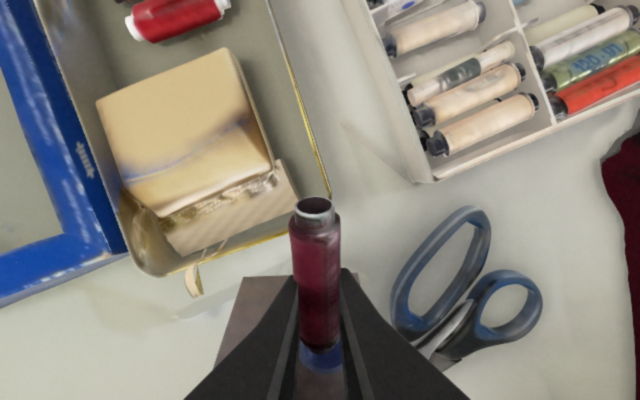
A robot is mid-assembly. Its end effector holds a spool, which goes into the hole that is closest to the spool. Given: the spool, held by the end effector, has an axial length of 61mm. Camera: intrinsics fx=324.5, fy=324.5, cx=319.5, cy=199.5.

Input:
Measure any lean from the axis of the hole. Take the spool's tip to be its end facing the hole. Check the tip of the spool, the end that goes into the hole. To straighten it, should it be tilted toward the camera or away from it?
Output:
Toward the camera
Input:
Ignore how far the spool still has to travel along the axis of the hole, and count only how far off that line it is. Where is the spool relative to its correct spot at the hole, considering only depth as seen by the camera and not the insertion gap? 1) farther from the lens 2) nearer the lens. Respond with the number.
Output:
1
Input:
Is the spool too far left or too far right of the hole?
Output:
left
